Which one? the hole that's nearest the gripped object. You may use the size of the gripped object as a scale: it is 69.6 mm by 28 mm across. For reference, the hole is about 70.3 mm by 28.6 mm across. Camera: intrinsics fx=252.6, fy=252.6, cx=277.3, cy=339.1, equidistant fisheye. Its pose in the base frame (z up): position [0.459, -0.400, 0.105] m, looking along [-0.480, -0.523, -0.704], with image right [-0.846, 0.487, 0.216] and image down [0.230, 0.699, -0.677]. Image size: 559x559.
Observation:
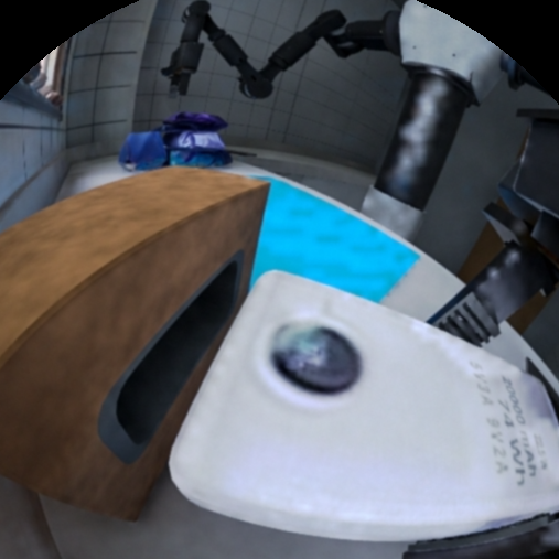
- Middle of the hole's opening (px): (191, 339)
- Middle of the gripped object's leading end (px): (220, 363)
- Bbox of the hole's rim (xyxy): [115, 260, 236, 442]
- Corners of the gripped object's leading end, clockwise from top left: (259, 269), (250, 317), (177, 485), (158, 464)
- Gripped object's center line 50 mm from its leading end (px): (392, 414)
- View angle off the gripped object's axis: 79 deg
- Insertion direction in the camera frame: [-0.94, -0.35, 0.04]
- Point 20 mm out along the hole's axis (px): (250, 362)
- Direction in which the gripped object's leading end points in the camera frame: [-0.95, -0.30, 0.00]
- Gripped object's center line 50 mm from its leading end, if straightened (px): (392, 424)
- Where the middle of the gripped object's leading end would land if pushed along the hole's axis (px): (175, 344)
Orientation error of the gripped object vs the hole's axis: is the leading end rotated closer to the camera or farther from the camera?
Closer
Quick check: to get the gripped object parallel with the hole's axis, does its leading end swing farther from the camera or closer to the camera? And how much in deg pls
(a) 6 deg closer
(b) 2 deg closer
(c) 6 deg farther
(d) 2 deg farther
d
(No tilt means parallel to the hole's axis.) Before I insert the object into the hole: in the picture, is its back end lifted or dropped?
Lifted
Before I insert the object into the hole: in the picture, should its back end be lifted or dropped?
Dropped
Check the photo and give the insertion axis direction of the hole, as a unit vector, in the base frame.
[0.69, -0.72, 0.00]
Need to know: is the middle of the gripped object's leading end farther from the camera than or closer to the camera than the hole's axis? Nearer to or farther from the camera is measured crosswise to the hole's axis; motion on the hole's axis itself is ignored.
Closer
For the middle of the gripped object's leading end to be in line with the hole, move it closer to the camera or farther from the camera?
Farther
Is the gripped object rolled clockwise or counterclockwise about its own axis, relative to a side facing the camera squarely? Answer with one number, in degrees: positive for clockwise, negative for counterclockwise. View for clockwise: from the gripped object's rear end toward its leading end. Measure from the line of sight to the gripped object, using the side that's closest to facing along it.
35
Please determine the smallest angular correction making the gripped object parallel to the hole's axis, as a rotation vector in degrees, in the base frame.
[0, 0, -4]
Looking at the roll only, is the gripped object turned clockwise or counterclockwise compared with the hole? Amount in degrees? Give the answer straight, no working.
Counterclockwise, 1 deg
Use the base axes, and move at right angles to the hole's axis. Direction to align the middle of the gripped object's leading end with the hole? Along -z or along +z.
-z
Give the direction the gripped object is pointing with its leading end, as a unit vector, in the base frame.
[0.74, -0.68, 0.00]
